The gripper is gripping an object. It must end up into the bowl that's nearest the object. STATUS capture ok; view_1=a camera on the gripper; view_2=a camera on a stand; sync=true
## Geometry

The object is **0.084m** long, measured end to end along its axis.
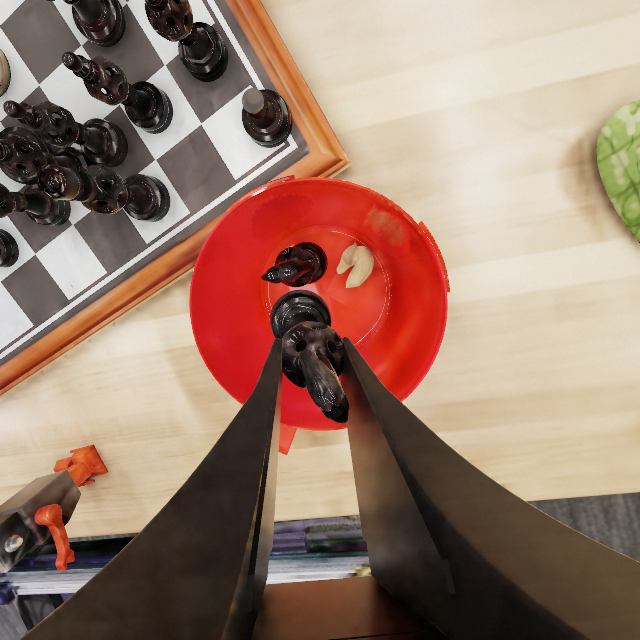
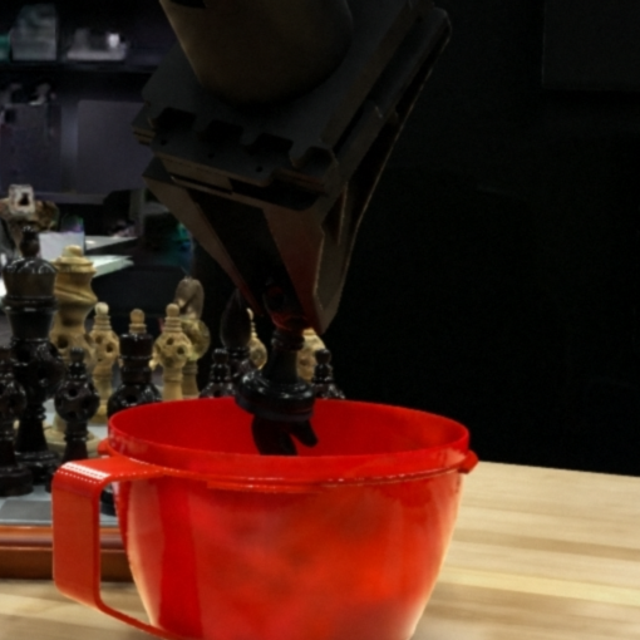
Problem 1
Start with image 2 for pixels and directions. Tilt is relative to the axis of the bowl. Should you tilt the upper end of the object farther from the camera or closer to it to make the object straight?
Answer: farther

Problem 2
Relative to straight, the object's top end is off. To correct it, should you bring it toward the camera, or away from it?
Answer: away

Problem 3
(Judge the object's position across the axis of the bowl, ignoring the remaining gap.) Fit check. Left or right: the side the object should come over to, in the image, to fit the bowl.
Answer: Right

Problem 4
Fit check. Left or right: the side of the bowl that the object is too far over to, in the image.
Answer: Left

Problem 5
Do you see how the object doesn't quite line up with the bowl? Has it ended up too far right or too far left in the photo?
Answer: It's ended up too far left.

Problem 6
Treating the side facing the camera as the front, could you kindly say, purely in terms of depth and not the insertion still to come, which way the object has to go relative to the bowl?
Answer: Toward the front

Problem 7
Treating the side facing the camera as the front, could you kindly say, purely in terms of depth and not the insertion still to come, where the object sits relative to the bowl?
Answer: Behind it

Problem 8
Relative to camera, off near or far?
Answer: Far

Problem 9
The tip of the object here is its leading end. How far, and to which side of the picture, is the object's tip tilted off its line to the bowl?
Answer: 9.2° to the left

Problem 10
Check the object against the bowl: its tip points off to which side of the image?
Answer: Left

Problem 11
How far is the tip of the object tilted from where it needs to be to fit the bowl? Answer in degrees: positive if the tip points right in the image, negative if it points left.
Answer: -9.2°
